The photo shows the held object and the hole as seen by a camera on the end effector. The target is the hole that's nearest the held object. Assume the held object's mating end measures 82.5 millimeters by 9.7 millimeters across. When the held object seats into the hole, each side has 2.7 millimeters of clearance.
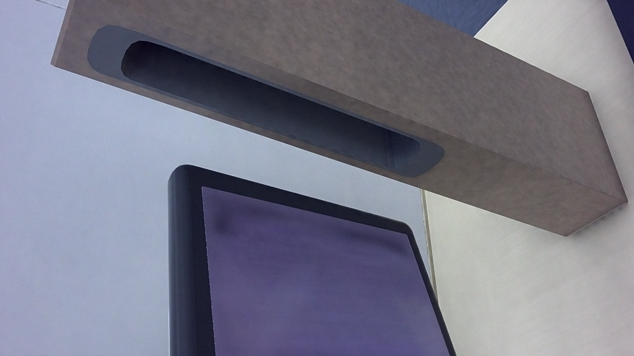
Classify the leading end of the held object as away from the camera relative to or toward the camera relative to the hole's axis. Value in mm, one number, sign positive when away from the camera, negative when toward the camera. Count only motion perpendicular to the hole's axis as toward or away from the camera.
29.3

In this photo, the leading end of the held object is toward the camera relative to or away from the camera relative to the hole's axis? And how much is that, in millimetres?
away, 29.3 mm

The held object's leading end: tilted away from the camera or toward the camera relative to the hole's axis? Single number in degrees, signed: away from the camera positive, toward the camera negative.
8

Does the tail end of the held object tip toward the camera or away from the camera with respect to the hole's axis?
toward

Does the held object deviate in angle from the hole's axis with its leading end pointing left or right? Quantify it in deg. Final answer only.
left, 9 deg

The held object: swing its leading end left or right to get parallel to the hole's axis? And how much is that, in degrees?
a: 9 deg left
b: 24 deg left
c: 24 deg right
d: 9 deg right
d

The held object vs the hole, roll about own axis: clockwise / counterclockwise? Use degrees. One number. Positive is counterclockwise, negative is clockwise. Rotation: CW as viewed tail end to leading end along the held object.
-2

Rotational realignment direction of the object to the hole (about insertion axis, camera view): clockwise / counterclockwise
counterclockwise
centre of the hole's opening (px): (283, 112)
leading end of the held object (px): (299, 200)
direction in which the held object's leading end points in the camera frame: [-0.17, -0.72, 0.68]
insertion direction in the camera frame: [-0.02, -0.81, 0.58]
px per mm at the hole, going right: 3.6
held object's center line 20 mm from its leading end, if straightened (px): (299, 258)
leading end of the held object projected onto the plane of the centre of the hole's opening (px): (299, 174)
